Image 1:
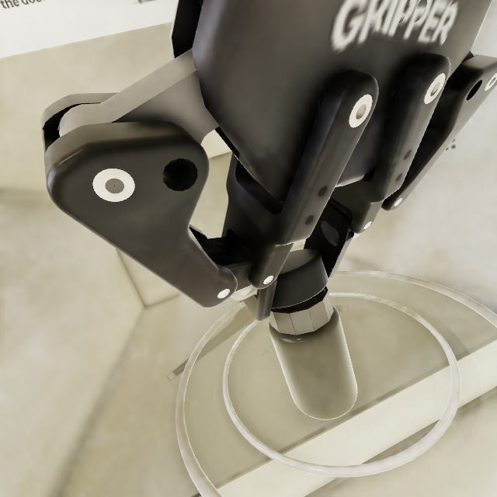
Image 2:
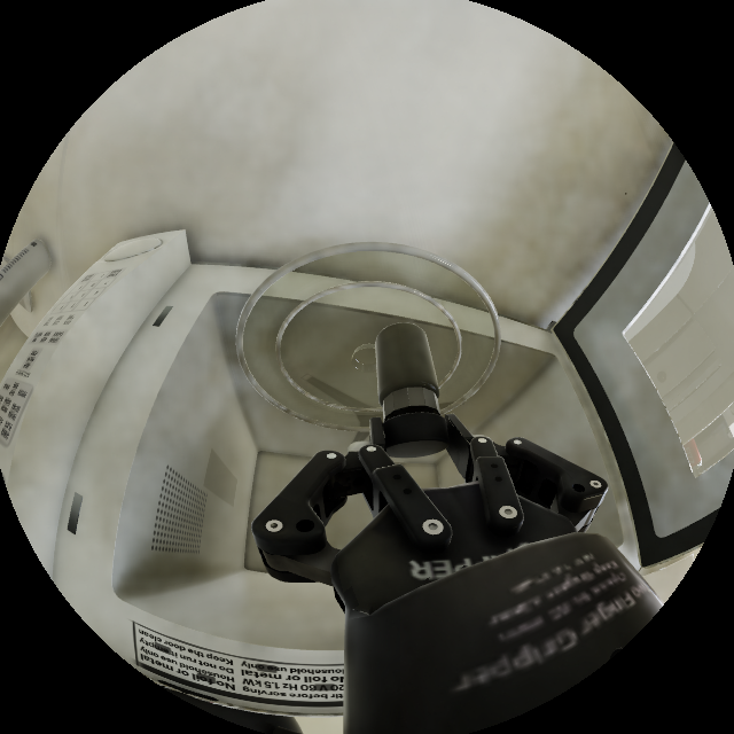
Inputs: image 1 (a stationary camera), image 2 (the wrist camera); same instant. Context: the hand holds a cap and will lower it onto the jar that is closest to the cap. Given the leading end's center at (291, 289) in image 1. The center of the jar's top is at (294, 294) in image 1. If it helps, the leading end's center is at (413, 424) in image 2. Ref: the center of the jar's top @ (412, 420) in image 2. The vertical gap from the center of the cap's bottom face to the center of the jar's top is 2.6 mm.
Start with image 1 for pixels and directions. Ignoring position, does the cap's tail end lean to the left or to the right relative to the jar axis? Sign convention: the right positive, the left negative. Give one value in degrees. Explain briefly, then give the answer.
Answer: Leading end at (291, 289)
10 mm back along its center line: (285, 274)
If it were straight, that would be at (286, 274)
The difference has a component of 1.0 px to the left
At about 1.78 px/mm, that's 1.0 / 1.78 = 0.6 mm
Its tail end leans asin(0.6 / 10) = 3° that way, so its leading end points to the right
Answer: -3
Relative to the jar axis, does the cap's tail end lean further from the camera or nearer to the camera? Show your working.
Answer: Leading end at (291, 289)
10 mm back along its center line: (285, 274)
If it were straight, that would be at (286, 274)
The difference has a component of 0.7 px further from the camera
At about 0.71 px/mm, that's 0.7 / 0.71 = 1.0 mm
Its tail end leans asin(1.0 / 10) = 6° that way, so its leading end points nearer to the camera
Answer: Further
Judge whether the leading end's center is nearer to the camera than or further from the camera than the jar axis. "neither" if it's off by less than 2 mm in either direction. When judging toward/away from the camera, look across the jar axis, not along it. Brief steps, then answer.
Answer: Image 1: leading end at (291, 289), jar at (294, 294)
Image 2: leading end at (413, 424), jar at (412, 420)
Let g be the gap along the axis, d the offset away from image 1's camera, and s the offset to the right in image 1
s ≈ -1.1 mm
In image 1 it looks 2.8 mm out along the axis: 0.88 g + 0.48 d = 2.8
In image 2 it looks 0.1 mm across the axis (right is positive): -0.66 d - 0.75 s = 0.1
Solving: g = 2.6 mm, d = 1.1 mm
Answer: neither
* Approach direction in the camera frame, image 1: [0.31, 0.92, 0.26]
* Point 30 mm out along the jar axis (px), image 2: (417, 464)
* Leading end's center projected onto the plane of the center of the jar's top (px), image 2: (412, 421)
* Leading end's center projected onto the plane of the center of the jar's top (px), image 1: (292, 293)
